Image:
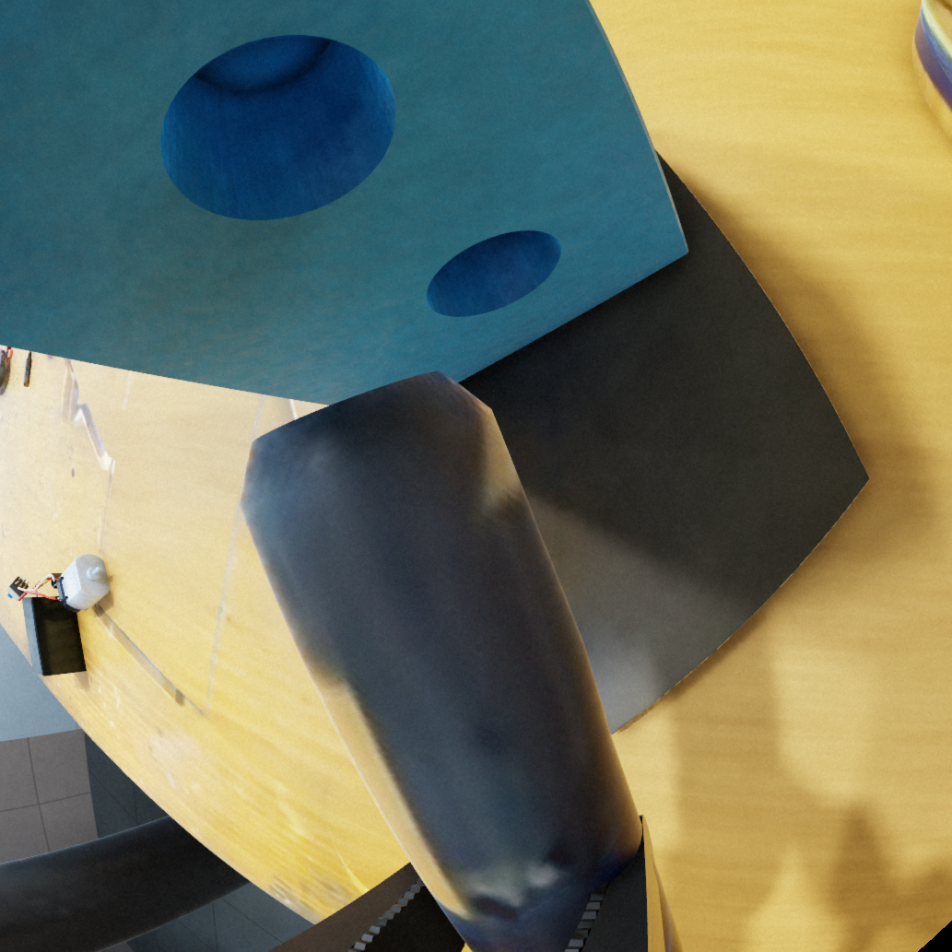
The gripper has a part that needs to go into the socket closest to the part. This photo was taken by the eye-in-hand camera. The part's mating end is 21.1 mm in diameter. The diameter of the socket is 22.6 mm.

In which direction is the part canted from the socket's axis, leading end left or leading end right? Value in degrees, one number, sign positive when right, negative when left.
-5
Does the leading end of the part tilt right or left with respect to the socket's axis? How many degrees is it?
5° left
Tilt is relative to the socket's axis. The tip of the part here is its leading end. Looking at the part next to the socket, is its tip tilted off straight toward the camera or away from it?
Its tip is tilted off toward the camera.
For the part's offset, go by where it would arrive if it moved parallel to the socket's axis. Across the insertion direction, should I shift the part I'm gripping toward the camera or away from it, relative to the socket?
I should shift it toward the camera.
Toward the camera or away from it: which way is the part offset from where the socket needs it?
Away
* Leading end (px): [347, 409]
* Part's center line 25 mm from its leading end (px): [461, 691]
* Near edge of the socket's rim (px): [259, 38]
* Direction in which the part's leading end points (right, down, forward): [-0.36, -0.92, 0.14]
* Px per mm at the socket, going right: 10.8
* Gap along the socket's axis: 25.1 mm
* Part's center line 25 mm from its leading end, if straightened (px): [445, 727]
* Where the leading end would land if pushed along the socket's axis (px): [288, 181]
